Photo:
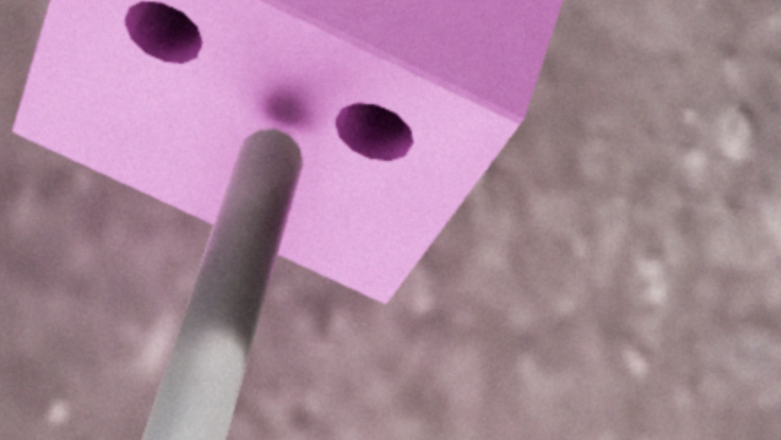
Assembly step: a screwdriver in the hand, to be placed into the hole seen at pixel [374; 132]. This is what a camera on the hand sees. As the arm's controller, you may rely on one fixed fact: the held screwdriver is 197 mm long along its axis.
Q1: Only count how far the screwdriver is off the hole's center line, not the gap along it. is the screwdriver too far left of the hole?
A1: yes

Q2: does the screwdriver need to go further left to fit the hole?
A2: no

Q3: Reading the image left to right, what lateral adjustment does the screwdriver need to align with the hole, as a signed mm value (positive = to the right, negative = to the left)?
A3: +7 mm

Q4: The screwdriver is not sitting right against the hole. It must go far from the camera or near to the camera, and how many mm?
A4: Near to the camera, by 2 mm.

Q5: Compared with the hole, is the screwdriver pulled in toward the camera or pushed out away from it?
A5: Pushed out

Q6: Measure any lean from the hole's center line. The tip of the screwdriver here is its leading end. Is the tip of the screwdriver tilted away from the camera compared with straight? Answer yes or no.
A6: yes

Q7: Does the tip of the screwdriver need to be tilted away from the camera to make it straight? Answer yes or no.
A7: no

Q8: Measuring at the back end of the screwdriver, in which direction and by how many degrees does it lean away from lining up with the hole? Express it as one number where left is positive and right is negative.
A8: -4°

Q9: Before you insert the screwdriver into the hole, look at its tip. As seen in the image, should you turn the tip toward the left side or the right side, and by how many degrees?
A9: The right side, 4 degrees
